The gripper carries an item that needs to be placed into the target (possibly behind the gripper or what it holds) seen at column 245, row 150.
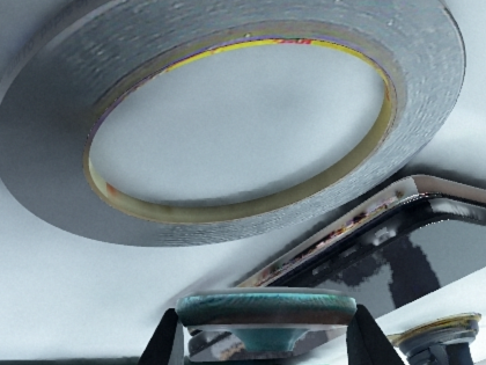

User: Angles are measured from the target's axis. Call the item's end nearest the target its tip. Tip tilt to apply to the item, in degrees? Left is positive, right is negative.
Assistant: +14°

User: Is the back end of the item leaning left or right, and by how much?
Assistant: Left, 14°

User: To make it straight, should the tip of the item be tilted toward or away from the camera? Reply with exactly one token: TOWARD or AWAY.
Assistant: AWAY

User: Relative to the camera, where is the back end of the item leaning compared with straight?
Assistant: Away from the camera

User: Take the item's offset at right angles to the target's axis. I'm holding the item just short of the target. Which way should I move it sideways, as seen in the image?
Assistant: Right.

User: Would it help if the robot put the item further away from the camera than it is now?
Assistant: No

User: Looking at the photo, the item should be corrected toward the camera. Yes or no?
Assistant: Yes
